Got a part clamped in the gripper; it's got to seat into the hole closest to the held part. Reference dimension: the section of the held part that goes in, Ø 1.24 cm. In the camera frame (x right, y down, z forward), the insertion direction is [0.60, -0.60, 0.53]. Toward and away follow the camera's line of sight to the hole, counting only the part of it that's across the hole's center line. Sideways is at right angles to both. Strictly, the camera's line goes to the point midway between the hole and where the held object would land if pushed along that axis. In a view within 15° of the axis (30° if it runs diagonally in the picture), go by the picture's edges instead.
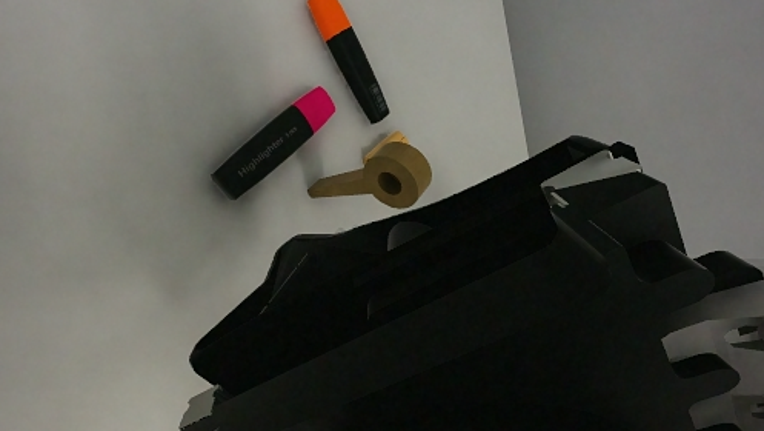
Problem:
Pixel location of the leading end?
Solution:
(358, 225)
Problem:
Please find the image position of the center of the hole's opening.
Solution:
(389, 183)
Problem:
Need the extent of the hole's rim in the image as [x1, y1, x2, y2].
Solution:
[377, 172, 401, 195]
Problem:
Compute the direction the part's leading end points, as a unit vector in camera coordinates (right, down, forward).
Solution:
[0.68, -0.69, 0.26]
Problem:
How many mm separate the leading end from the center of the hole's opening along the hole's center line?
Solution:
34.5 mm
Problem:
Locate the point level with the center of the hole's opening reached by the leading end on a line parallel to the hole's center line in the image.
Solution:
(394, 185)
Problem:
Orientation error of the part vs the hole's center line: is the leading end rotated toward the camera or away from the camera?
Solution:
toward
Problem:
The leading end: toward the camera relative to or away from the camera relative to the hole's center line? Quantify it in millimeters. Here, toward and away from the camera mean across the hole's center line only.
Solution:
toward, 1.6 mm
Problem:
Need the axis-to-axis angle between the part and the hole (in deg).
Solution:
17°
